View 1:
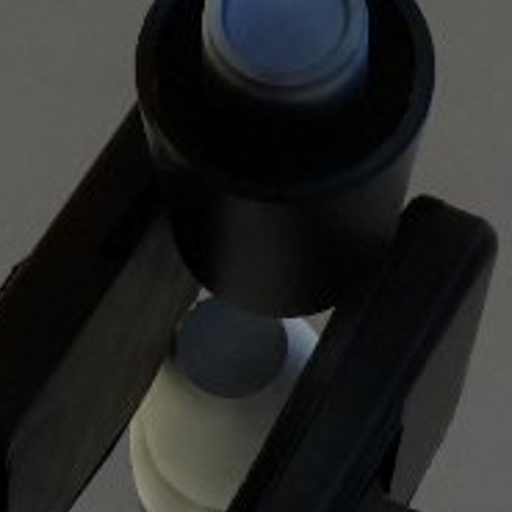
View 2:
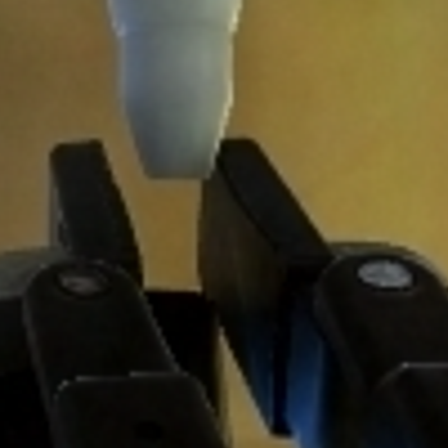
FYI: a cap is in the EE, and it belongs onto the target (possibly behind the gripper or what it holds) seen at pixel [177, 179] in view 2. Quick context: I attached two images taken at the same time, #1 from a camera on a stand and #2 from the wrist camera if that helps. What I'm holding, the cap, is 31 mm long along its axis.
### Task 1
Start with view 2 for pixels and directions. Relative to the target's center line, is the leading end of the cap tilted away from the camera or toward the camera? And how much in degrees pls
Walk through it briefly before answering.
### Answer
If it were straight, the cap would be seen about 94° from end-on
It's seen about 98° from end-on
Its back end leans 98 - 94 = 4° away from the camera, so its leading end points toward the camera
Answer: Toward, 4°
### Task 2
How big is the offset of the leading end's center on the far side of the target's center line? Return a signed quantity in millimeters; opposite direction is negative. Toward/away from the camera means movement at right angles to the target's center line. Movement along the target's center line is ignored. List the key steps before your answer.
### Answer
View 2: leading end at (157, 296), target at (177, 179)
View 1: leading end at (283, 218), target at (231, 345)
Let g be the gap along the axis, d the offset away from view 2's camera, and s the offset to the right in view 2
s ≈ -2.9 mm
In view 2 it looks 15.2 mm out along the axis: 1.0 g + 0.03 d = 15.2
In view 1 it looks 8.3 mm out along the axis: 0.31 g + 0.9 d + 0.3 s = 8.3
Solving: g = 15.0 mm, d = 5.0 mm
Answer: 5.0
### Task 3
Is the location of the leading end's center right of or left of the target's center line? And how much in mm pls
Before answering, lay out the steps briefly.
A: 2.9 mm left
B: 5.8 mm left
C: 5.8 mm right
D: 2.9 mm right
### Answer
Leading end at (157, 296), target at (177, 179)
Gap along the axis ≈ 15.1 mm
Pushed straight on, it lands at (155, 180)
Its miss has a component of 22.3 px left
Scale that way ≈ 7.75 px/mm
Offset = 22.3 / 7.75 = 2.9 mm
Answer: A
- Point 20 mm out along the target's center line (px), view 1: (223, 253)
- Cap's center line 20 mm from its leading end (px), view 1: (285, 89)
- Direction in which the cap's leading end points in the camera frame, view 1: [-0.01, 0.34, 0.94]
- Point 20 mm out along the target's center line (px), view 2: (180, 339)
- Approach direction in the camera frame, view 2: [0.00, -0.99, 0.15]
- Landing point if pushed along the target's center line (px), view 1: (286, 290)
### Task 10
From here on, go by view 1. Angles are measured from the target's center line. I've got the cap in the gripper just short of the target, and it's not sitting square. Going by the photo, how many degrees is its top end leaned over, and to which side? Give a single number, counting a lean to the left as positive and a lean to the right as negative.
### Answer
-2°
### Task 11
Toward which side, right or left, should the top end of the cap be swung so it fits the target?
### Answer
left
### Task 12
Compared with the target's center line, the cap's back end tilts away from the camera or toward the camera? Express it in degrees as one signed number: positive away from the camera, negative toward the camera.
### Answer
5
